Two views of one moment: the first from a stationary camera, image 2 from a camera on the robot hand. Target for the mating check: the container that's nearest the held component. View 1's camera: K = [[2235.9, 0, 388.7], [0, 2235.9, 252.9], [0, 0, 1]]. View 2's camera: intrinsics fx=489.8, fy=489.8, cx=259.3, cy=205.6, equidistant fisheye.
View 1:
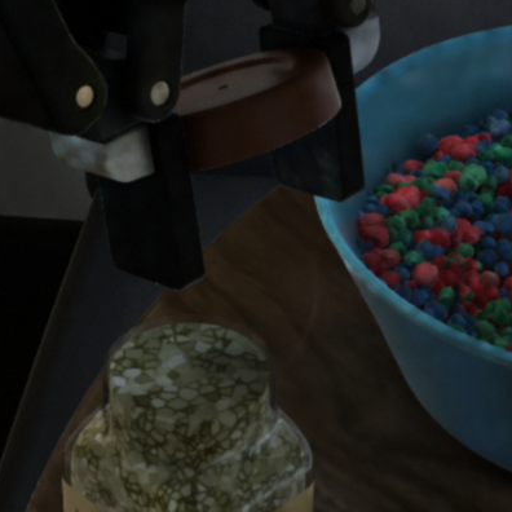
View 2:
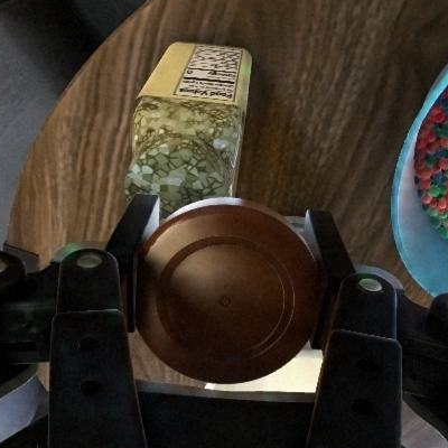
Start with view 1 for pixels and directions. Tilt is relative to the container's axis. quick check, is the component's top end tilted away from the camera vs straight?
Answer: yes
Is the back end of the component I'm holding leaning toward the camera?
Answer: No.
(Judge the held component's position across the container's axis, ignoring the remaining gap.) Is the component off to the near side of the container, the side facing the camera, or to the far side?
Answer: far
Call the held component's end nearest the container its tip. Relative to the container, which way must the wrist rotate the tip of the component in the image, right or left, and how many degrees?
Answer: Left, 18 degrees
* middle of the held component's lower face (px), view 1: [239, 135]
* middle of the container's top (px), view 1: [189, 366]
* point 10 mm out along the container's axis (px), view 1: [189, 329]
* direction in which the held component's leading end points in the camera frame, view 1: [0.28, 0.91, 0.29]
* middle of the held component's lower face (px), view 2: [226, 285]
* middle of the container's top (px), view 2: [172, 195]
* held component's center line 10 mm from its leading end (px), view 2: [225, 299]
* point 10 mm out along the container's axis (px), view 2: [167, 213]
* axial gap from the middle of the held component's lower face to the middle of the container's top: 45.4 mm
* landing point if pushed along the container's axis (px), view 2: [237, 185]
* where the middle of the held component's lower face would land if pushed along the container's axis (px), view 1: [236, 310]
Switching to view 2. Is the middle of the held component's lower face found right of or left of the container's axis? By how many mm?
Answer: right, 20.1 mm
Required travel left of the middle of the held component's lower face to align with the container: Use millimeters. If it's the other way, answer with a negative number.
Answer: 20.1
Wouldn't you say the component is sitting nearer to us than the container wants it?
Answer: Yes
